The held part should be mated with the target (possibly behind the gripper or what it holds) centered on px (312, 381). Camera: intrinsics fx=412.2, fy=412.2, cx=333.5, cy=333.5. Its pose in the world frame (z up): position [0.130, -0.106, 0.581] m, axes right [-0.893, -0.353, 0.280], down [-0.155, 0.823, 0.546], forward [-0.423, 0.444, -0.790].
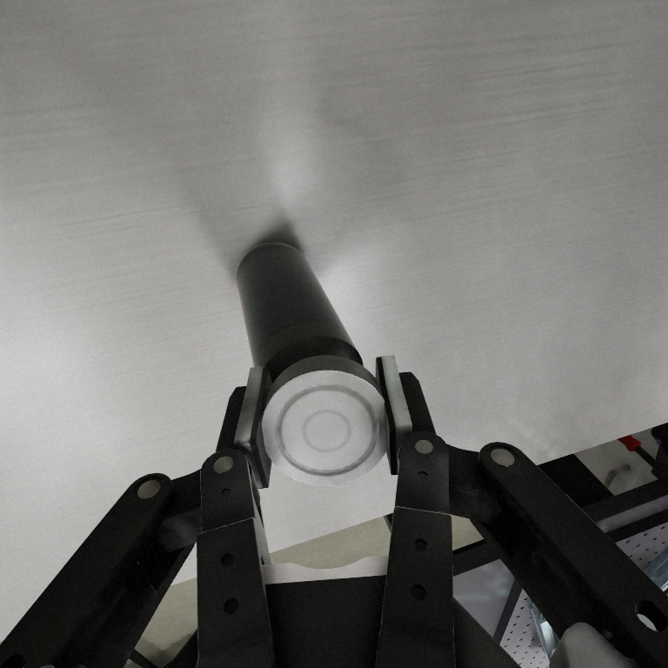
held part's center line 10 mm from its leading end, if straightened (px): (334, 432)
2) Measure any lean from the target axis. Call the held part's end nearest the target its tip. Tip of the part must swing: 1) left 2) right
1
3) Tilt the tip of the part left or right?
Left
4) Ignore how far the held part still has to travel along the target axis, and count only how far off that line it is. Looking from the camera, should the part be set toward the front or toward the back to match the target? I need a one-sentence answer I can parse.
It should be set toward the back.
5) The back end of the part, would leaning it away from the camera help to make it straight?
Yes
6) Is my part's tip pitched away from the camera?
Yes.
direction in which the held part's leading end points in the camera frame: [-0.03, -0.31, 0.95]
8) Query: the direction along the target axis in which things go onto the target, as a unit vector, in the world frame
[0.00, 0.00, -1.00]
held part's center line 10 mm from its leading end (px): (326, 426)
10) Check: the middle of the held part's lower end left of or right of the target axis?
right
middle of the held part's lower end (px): (326, 411)
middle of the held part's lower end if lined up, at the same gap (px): (325, 414)
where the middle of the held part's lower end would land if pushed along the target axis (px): (313, 377)
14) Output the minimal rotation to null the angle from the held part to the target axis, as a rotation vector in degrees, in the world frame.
[-10, -19, 0]
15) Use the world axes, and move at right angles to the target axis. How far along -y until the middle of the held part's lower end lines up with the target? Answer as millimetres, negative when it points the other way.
-1.6
